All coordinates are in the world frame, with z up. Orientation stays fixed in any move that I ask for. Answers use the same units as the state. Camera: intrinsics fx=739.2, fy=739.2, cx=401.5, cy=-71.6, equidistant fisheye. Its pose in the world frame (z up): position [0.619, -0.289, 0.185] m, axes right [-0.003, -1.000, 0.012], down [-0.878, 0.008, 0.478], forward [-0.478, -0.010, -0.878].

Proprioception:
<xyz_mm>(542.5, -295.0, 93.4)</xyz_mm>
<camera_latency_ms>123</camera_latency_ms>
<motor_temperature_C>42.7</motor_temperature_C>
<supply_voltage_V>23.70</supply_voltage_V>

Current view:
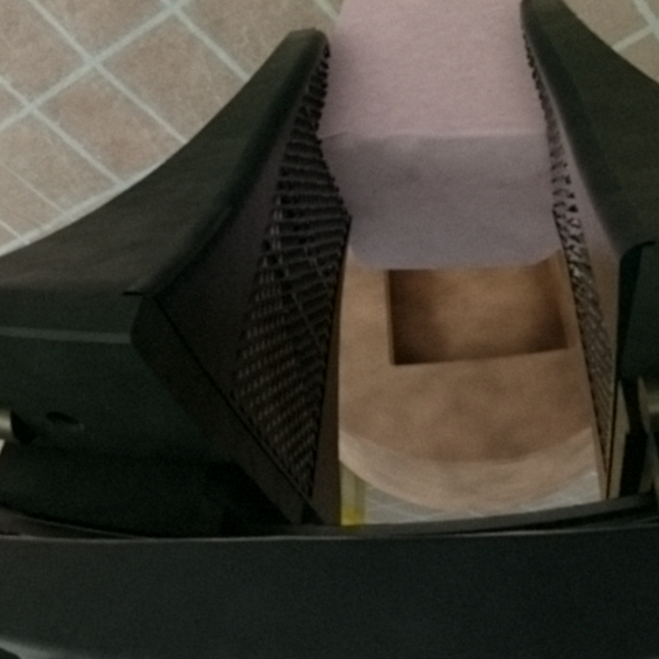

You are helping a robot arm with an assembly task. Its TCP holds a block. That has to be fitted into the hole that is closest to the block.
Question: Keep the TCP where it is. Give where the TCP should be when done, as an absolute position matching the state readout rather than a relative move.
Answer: (542.5, -295.0, 93.4)
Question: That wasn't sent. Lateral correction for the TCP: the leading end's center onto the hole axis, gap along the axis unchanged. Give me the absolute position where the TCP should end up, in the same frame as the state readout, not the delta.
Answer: (542.5, -295.2, 93.5)
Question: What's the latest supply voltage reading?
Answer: 23.70 V
